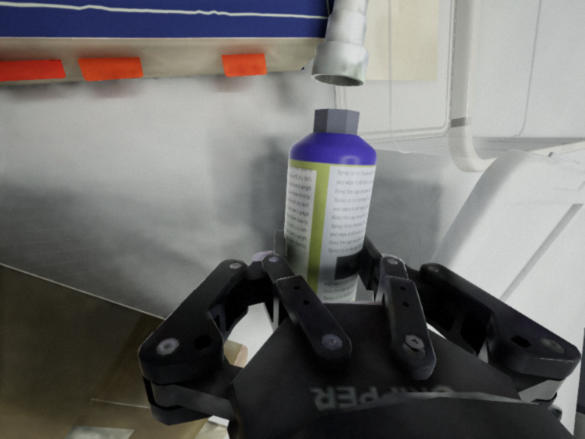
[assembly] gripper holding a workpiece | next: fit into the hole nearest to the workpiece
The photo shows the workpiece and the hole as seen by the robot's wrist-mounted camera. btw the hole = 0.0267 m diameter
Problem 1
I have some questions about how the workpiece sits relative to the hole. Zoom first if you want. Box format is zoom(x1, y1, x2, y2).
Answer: zoom(170, 0, 420, 250)
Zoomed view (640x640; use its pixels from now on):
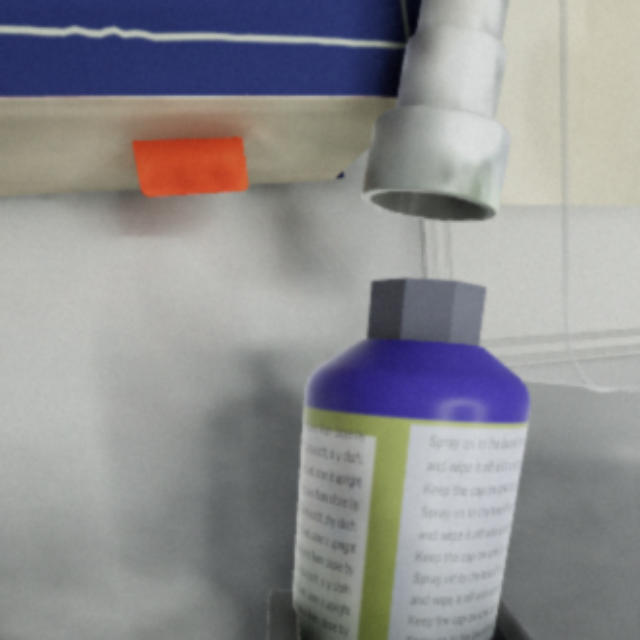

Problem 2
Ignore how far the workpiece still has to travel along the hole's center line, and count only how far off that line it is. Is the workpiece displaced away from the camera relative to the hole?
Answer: No

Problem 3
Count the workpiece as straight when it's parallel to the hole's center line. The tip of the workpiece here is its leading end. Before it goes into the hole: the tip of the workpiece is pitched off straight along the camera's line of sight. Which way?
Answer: Away from the lens

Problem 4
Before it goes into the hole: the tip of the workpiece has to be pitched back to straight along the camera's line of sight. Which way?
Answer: Toward the lens

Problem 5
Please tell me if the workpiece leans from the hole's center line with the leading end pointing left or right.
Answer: left

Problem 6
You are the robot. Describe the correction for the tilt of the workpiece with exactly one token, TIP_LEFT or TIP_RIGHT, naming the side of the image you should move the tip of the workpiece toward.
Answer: TIP_RIGHT

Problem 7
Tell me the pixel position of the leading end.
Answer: (427, 286)

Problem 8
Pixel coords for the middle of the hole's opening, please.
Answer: (428, 206)

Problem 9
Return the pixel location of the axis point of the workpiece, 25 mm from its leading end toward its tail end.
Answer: (414, 405)

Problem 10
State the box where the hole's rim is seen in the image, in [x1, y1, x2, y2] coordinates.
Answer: [369, 191, 488, 219]

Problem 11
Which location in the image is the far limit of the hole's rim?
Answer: (427, 217)

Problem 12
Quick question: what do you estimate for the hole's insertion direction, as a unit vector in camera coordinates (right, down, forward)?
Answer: [0.14, -0.93, -0.34]

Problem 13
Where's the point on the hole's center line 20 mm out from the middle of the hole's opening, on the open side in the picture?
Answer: (411, 300)

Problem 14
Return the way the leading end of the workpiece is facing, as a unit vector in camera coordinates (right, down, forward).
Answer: [0.06, -0.95, -0.30]

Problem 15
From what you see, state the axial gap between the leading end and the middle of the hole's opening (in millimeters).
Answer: 17.8

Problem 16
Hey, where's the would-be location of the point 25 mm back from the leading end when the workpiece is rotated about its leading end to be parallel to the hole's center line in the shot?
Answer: (405, 403)

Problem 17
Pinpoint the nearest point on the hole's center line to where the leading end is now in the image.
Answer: (413, 290)
